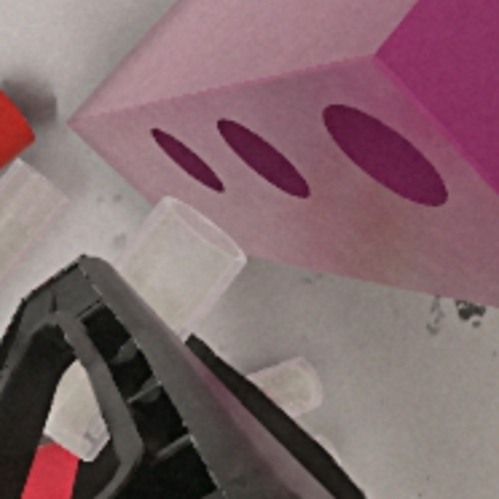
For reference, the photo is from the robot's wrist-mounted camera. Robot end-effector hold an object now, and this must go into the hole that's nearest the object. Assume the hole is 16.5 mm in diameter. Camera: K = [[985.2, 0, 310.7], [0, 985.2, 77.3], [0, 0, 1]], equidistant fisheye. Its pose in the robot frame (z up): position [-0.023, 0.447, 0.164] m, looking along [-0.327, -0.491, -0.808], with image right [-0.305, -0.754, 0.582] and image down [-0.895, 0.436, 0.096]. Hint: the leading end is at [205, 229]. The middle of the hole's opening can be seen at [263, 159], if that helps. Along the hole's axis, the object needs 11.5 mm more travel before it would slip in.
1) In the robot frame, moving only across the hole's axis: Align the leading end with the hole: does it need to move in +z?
yes
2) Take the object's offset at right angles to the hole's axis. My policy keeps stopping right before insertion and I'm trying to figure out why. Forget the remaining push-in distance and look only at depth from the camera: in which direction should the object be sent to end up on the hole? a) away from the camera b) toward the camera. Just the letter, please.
b
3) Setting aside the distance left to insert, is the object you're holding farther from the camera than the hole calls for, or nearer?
Farther
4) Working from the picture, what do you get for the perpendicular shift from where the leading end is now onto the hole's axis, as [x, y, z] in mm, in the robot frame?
[3.6, 1.3, 6.2]
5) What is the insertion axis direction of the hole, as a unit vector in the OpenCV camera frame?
[0.60, -0.72, 0.35]
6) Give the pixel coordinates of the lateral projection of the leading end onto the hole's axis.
[210, 222]
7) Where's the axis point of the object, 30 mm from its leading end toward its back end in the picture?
[75, 394]
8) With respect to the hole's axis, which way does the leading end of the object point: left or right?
left
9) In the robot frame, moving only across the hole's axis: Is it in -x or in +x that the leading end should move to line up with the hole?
+x
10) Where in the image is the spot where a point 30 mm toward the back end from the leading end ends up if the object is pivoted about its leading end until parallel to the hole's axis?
[70, 390]
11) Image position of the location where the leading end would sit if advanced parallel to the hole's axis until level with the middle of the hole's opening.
[255, 169]
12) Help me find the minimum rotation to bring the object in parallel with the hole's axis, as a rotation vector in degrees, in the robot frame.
[-2, -1, -1]
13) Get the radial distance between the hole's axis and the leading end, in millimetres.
7 mm
